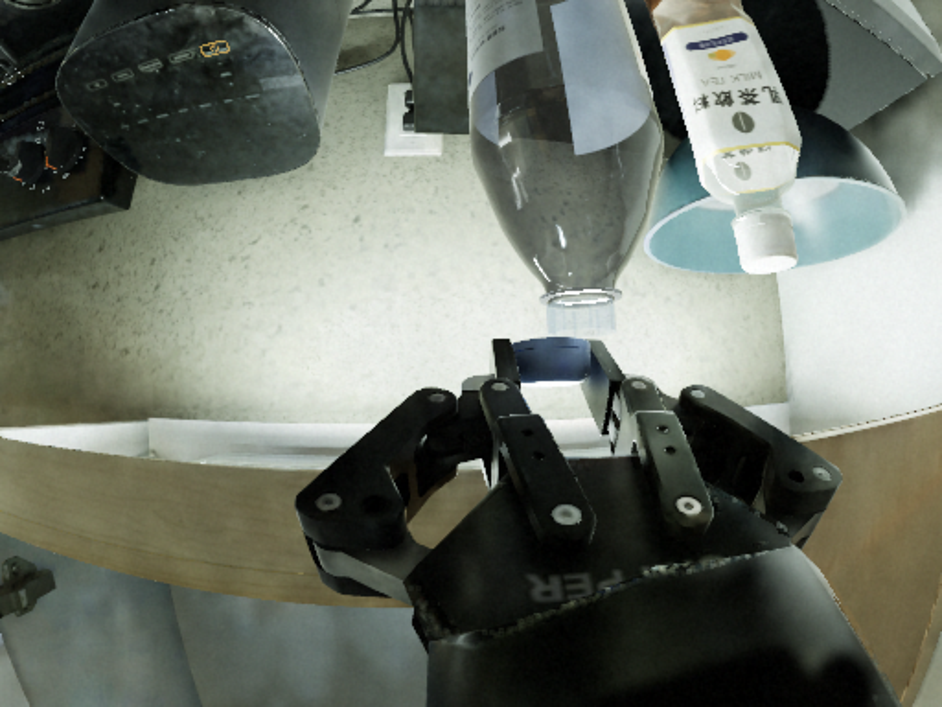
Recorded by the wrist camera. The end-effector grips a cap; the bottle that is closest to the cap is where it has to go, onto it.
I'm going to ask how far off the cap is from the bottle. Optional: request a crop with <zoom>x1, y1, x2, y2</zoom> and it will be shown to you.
<zoom>400, 200, 660, 460</zoom>
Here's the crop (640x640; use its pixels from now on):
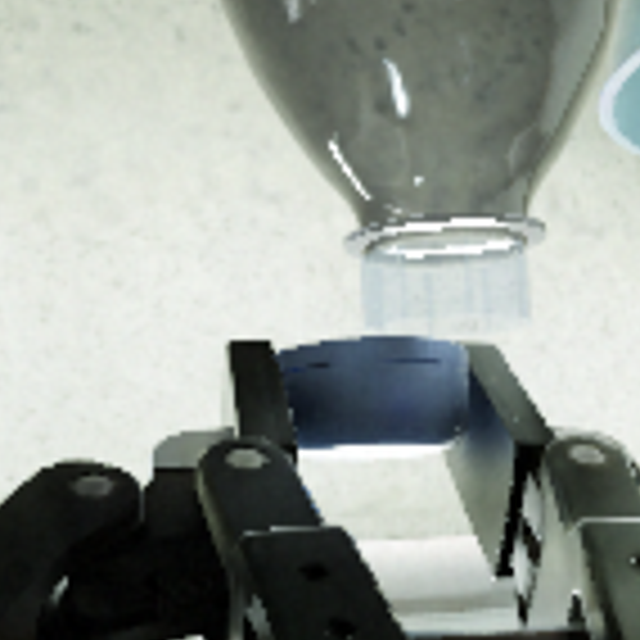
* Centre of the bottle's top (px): (449, 328)
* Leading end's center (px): (365, 355)
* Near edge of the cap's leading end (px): (360, 335)
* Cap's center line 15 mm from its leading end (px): (370, 451)
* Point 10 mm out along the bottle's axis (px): (452, 393)
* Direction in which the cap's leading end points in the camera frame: [-0.02, -0.99, 0.17]
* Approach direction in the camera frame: [-0.02, -1.00, 0.09]
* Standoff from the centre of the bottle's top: 3.3 mm
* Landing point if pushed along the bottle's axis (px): (365, 335)
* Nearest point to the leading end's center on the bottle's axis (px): (450, 349)

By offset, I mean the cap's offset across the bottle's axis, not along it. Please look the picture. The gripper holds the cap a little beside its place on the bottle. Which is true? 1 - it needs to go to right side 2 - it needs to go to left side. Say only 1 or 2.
1

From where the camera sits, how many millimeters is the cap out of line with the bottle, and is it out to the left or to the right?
13.3 mm, to the left

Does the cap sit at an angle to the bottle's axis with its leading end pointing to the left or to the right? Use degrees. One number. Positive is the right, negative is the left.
-1

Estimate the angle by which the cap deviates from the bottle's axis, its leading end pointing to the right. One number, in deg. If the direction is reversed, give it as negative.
-1

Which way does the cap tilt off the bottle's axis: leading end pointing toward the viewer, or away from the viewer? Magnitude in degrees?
Away, 4 degrees

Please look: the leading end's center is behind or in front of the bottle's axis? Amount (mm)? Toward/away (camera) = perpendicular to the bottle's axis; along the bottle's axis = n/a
Can't tell exactly from this view: somewhere between 0.0 mm and 22.0 mm behind. A closer look or another angle would help.
